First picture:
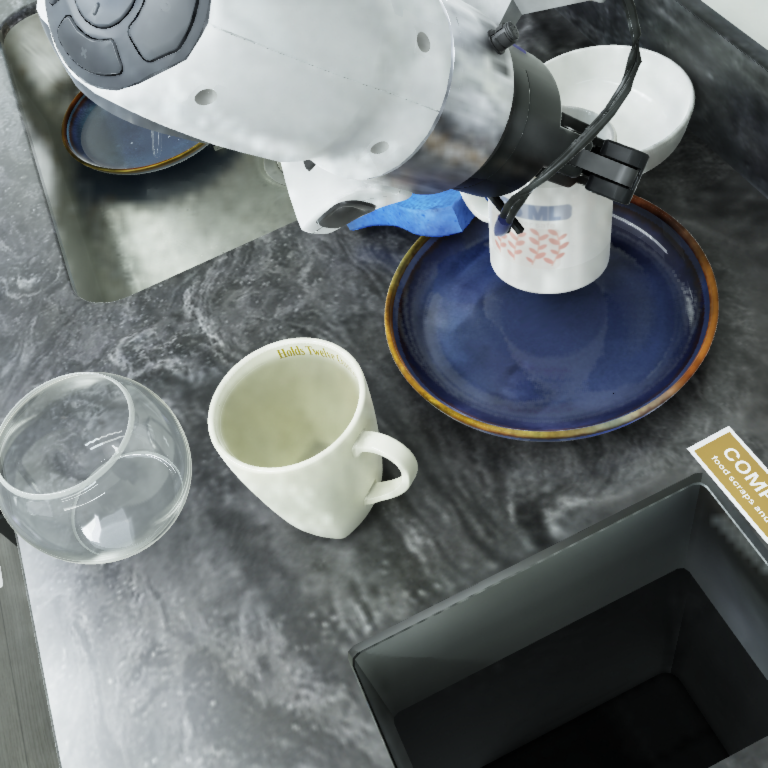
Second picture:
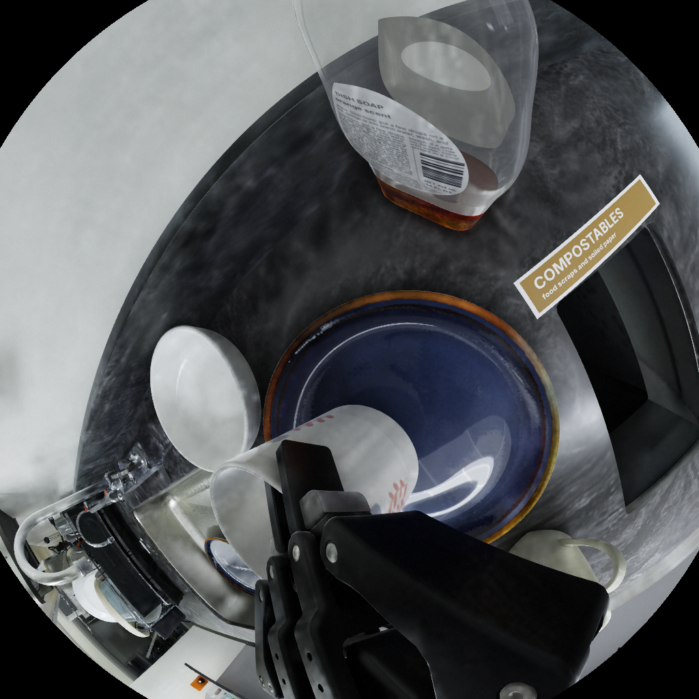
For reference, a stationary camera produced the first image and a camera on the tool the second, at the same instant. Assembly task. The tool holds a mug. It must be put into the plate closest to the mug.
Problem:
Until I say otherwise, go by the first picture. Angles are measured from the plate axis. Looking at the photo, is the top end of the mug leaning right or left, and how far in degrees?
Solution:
Right, 3°
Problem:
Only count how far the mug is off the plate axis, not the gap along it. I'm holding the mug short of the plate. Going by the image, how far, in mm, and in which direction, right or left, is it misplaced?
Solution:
4.0 mm, right
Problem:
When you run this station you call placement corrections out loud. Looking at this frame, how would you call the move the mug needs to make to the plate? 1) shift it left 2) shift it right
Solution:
1
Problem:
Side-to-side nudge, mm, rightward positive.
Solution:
-4.0 mm
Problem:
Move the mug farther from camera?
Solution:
No
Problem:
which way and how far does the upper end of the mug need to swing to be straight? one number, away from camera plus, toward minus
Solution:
-10°
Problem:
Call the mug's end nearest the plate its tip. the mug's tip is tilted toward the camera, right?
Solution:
yes
